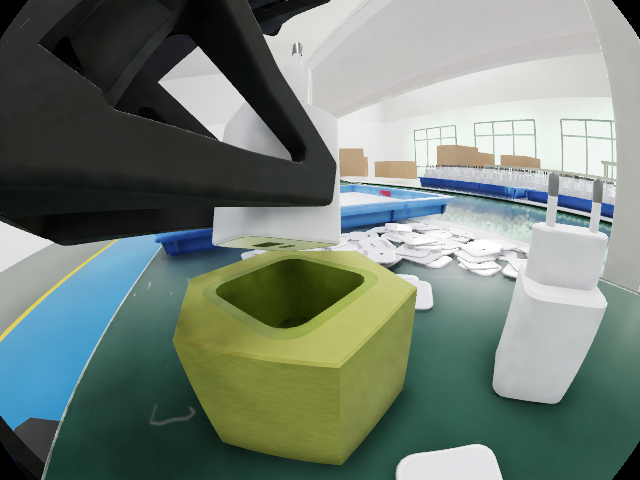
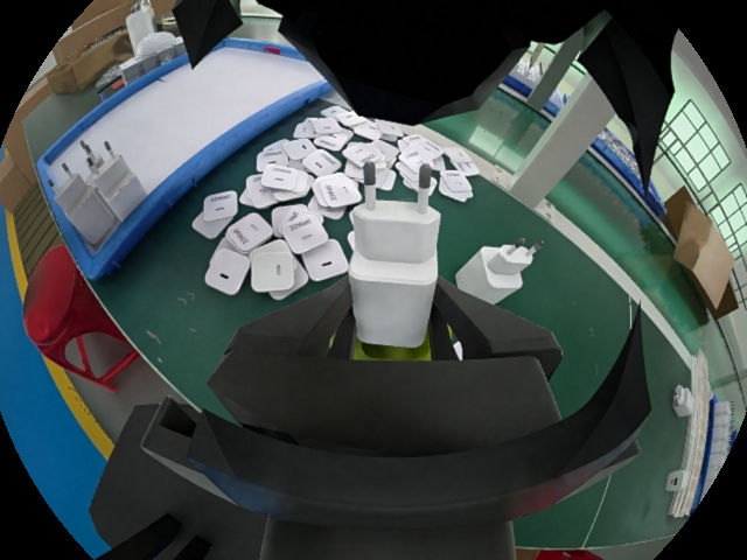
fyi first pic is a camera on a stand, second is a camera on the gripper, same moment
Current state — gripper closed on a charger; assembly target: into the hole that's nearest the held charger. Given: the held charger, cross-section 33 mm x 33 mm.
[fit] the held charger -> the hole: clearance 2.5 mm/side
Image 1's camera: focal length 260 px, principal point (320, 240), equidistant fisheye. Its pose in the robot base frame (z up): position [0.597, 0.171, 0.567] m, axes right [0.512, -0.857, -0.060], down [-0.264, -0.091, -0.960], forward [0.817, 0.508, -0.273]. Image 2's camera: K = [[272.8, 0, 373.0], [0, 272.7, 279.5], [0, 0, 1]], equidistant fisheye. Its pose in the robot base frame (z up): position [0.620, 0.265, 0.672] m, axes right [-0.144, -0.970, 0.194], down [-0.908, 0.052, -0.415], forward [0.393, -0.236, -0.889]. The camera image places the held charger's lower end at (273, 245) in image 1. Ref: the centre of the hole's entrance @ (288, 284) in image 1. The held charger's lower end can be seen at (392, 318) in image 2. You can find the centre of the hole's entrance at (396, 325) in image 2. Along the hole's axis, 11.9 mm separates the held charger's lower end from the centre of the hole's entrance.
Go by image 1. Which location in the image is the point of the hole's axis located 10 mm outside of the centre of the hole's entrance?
(285, 254)
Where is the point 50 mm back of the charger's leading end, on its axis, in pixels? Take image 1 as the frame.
(280, 109)
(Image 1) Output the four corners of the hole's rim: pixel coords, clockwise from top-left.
(207, 289), (290, 256), (372, 276), (285, 335)
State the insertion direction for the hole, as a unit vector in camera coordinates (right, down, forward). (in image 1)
[0.06, 0.96, 0.27]
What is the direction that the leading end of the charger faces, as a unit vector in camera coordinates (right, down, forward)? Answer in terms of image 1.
[0.00, 0.99, -0.13]
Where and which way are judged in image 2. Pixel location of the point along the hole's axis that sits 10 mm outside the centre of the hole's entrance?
(401, 320)
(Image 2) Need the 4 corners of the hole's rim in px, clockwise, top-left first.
(363, 290), (426, 296), (429, 359), (361, 357)
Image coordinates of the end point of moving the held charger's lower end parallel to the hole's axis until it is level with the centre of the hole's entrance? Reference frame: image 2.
(387, 324)
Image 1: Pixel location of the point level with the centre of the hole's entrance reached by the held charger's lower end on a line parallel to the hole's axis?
(277, 280)
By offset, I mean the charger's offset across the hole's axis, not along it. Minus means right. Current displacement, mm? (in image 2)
5.2 mm
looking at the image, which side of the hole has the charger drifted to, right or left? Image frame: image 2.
left
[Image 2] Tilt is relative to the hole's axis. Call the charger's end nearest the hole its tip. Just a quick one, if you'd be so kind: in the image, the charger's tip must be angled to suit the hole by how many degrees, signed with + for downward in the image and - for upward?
-20°
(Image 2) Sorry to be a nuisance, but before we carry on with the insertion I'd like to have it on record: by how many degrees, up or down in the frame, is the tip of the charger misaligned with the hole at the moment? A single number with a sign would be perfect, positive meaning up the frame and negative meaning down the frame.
-20°
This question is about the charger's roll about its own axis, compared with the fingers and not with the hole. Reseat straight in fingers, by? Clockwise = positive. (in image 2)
-6°
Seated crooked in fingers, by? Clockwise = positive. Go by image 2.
+6°
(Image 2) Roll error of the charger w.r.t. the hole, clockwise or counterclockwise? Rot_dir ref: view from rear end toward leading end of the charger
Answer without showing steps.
clockwise
